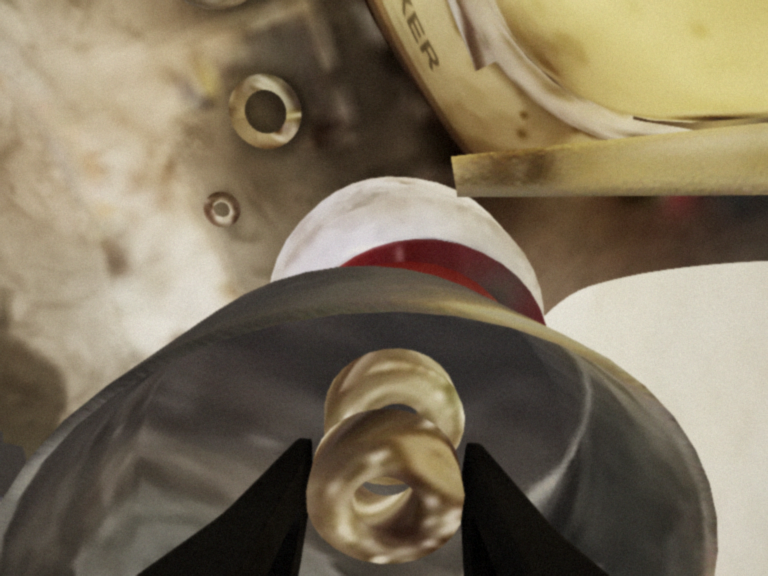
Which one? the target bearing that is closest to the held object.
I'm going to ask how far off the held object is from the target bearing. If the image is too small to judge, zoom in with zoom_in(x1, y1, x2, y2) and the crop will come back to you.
zoom_in(210, 256, 530, 576)
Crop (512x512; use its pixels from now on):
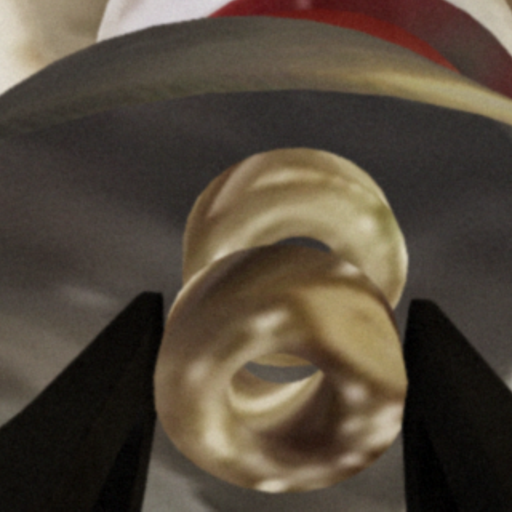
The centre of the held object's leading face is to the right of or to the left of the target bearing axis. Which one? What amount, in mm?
4.2 mm left
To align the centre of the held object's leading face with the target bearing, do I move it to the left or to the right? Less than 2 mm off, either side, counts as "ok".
Right
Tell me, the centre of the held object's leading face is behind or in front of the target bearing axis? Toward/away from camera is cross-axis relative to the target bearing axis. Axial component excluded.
In front
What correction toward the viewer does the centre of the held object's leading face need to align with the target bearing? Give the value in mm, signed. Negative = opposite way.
-6.6
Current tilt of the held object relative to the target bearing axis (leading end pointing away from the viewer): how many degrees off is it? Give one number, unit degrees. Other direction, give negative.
1
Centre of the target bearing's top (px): (296, 275)
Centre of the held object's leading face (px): (282, 344)
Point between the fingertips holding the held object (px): (282, 332)
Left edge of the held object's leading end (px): (167, 356)
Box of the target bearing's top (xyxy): [182, 174, 406, 366]
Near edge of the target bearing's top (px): (279, 176)
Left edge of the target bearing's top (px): (184, 297)
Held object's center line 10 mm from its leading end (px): (279, 396)
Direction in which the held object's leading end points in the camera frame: [0.04, -0.34, 0.94]
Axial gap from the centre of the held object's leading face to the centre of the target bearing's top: 24.5 mm
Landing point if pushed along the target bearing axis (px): (267, 248)
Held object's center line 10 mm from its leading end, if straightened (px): (290, 396)
